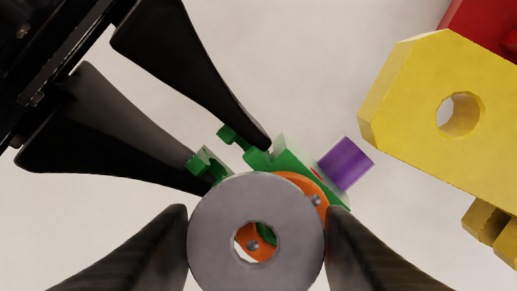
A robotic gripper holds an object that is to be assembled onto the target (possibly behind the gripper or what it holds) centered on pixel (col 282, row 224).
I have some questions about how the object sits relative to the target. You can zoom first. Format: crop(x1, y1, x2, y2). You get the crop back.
crop(100, 31, 360, 291)
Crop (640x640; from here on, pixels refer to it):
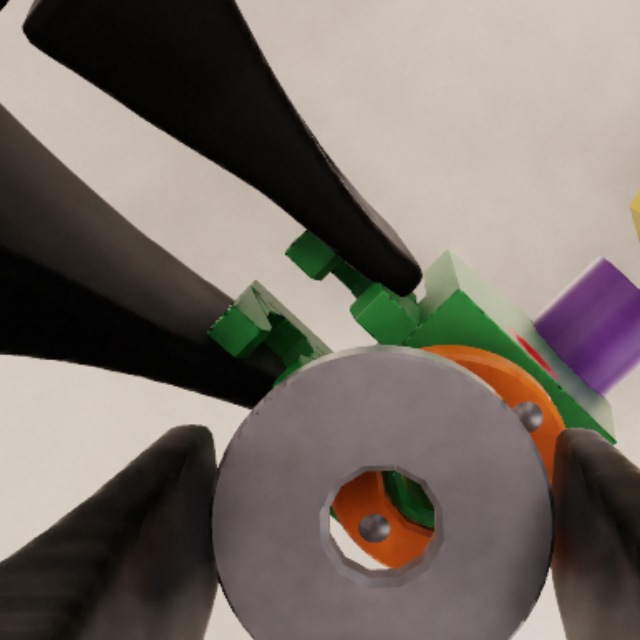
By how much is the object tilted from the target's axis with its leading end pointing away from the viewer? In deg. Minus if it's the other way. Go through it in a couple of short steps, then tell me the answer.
If it were straight, the object would be seen about 28° from end-on
It's seen about 17° from end-on
Its rear end leans 28 - 17 = 11° toward the viewer, so its leading end points away from the viewer
Answer: 11
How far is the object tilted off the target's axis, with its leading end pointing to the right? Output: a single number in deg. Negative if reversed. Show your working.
Leading end at (382, 503)
10 mm back along its center line: (381, 525)
If it were straight, that would be at (381, 538)
The difference has a component of 1.2 px to the right
At about 7.38 px/mm, that's 1.2 / 7.38 = 0.2 mm
Its rear end leans asin(0.2 / 10) = 1° that way, so its leading end points to the left
Answer: -1
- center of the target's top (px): (449, 475)
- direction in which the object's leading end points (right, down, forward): [0.01, -0.03, 1.00]
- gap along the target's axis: 9.7 mm
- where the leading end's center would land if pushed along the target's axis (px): (384, 473)
